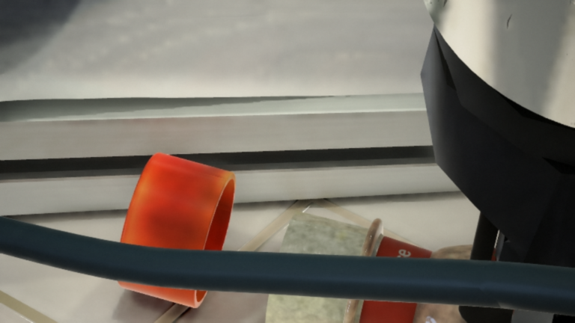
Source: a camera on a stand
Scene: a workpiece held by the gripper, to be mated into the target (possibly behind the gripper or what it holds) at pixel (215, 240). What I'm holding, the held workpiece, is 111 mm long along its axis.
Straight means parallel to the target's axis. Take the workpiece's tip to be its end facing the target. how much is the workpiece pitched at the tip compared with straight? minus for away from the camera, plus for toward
-3°
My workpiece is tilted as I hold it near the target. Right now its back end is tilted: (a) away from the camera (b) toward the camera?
b
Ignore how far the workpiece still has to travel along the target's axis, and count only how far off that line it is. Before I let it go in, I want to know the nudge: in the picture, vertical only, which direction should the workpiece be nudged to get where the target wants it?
Up
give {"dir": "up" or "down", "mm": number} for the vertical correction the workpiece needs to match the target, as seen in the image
{"dir": "up", "mm": 3.8}
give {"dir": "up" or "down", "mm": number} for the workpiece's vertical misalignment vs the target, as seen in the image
{"dir": "down", "mm": 3.8}
